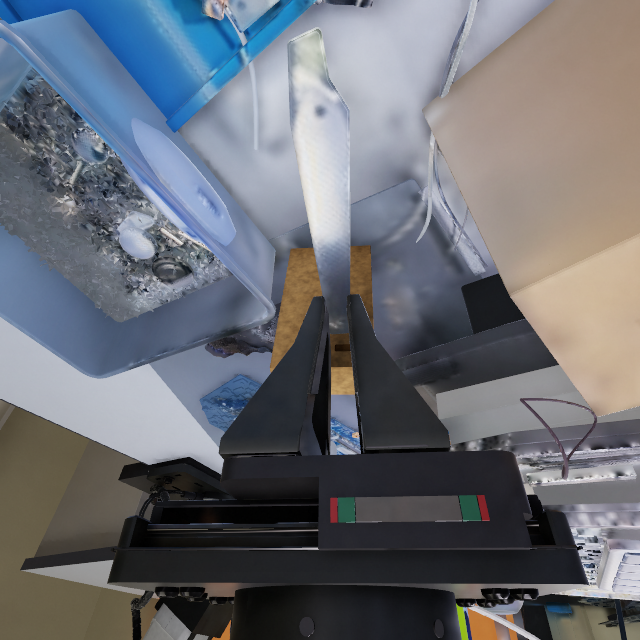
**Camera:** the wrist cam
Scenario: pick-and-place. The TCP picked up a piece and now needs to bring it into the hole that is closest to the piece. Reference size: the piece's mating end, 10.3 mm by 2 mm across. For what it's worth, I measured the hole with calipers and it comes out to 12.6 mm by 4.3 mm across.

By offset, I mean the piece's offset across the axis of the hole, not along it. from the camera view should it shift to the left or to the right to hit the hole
to the right
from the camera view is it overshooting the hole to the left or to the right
to the left
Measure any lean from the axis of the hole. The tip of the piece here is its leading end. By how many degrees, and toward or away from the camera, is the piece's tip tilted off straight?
5.2 degrees, away from the camera.
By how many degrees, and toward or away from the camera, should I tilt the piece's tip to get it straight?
5.2 degrees, toward the camera.
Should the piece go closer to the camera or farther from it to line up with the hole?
Farther
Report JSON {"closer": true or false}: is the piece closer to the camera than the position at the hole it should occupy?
{"closer": true}
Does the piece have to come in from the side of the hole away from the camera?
No
